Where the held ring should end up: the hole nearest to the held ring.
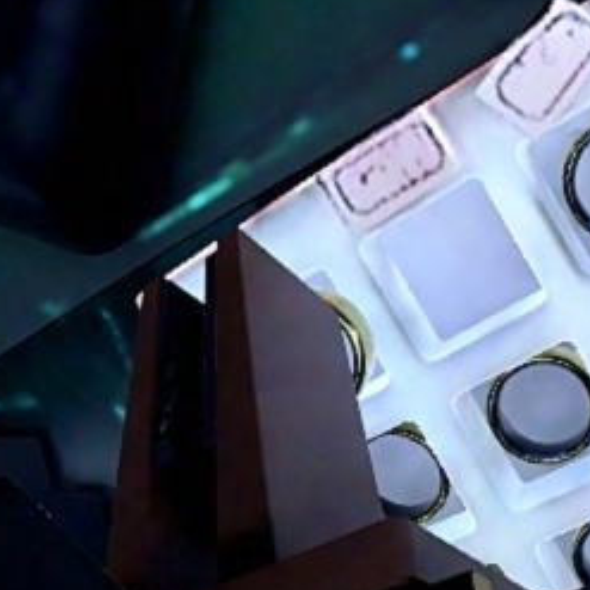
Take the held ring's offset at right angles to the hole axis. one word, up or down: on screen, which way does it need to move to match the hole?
down
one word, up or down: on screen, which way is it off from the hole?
up
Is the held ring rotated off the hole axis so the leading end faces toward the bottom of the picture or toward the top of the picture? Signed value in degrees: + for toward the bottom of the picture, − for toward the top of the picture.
-1
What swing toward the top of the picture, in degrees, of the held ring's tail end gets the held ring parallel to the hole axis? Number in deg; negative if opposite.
1
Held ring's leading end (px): (314, 347)
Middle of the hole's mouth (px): (303, 353)
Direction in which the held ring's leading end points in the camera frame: [0.33, -0.24, 0.91]
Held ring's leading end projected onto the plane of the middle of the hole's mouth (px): (340, 328)
